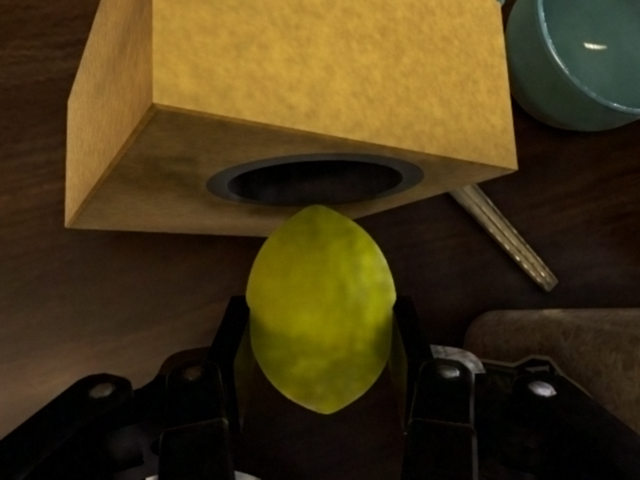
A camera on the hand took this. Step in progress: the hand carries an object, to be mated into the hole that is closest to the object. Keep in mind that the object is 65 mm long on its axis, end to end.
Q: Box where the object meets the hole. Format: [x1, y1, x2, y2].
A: [110, 110, 480, 480]
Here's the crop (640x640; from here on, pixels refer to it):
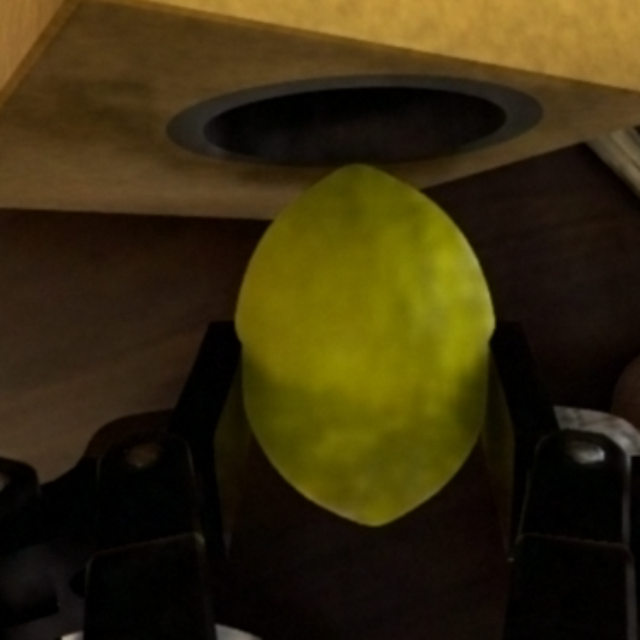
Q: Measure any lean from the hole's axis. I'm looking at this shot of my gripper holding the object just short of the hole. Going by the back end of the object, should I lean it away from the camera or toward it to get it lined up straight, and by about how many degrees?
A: Toward the camera, 8°
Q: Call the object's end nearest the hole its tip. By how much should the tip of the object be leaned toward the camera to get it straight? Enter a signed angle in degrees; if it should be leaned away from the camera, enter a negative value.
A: -8°
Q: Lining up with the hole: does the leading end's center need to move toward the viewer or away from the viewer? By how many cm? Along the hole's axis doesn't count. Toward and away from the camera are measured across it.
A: toward, 1.50 cm
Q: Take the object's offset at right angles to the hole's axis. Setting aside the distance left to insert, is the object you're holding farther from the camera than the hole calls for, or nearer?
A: Farther
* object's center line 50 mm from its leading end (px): [368, 441]
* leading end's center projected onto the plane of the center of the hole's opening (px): [355, 151]
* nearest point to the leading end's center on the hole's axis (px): [355, 144]
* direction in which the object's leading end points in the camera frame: [-0.05, -1.00, 0.00]
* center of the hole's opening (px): [354, 130]
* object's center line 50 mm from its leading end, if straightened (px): [369, 449]
